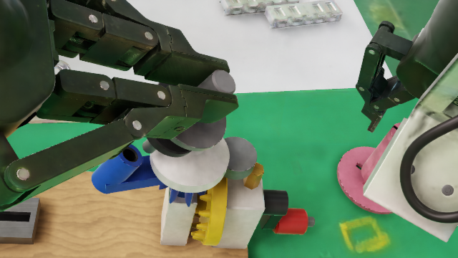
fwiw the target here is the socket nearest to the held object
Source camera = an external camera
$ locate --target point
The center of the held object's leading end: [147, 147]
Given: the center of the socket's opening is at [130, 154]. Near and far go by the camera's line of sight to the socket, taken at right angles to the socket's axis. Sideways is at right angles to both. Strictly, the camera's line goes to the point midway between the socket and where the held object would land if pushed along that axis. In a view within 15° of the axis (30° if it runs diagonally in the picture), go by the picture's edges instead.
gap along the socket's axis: 5.4 mm
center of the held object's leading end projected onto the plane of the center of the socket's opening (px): [142, 153]
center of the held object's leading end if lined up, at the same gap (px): [134, 149]
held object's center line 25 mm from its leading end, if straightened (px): [171, 122]
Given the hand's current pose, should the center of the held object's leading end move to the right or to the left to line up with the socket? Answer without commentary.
left
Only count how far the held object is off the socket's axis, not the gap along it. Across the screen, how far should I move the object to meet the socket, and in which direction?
4.9 mm to the left
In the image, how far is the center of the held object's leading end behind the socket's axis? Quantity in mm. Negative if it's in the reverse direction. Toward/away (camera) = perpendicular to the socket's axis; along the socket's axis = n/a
8.4
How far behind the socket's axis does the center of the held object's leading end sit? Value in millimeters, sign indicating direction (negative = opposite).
8.4
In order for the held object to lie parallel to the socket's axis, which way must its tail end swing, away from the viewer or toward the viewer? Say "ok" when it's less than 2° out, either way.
away
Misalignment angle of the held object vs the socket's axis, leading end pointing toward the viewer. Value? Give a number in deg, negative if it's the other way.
-13
